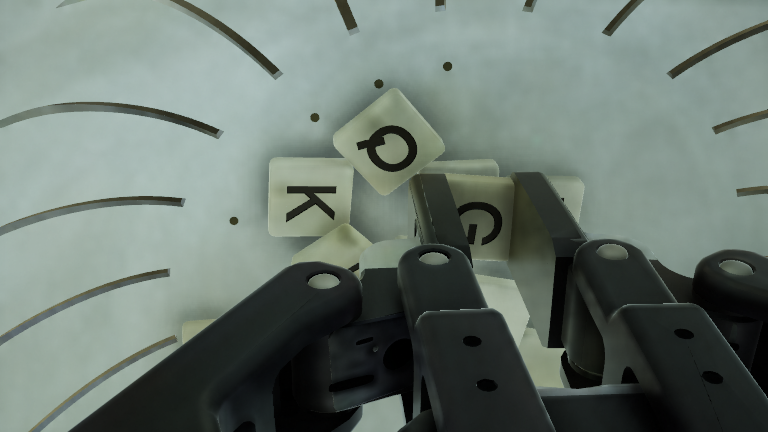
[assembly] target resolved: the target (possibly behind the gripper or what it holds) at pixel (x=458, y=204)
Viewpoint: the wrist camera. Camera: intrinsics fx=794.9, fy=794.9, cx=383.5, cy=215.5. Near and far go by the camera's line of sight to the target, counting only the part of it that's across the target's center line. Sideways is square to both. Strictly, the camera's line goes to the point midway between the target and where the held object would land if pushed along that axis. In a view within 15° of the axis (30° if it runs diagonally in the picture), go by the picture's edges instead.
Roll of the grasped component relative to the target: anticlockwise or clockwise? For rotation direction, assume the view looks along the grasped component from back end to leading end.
clockwise
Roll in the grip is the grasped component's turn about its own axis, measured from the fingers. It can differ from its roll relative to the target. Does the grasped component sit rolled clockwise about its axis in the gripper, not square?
yes
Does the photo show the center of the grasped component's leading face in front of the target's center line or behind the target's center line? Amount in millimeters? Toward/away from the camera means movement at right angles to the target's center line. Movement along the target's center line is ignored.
1.8 mm in front
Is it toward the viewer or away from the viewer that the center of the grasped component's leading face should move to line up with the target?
away
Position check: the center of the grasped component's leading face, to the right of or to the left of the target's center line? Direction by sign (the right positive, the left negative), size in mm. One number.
2.1
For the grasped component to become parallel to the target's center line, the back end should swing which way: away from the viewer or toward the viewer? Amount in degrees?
0°
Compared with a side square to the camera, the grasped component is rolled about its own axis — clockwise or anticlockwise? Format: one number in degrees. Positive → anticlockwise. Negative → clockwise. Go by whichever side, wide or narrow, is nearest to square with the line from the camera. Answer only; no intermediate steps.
-28
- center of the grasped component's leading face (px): (472, 213)
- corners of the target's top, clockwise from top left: (418, 168), (500, 164), (496, 238), (418, 242)
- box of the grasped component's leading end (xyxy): [425, 171, 521, 253]
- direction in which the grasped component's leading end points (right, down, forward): [-0.07, -0.44, 0.90]
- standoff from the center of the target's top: 10.5 mm
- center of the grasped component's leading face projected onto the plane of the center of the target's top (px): (464, 194)
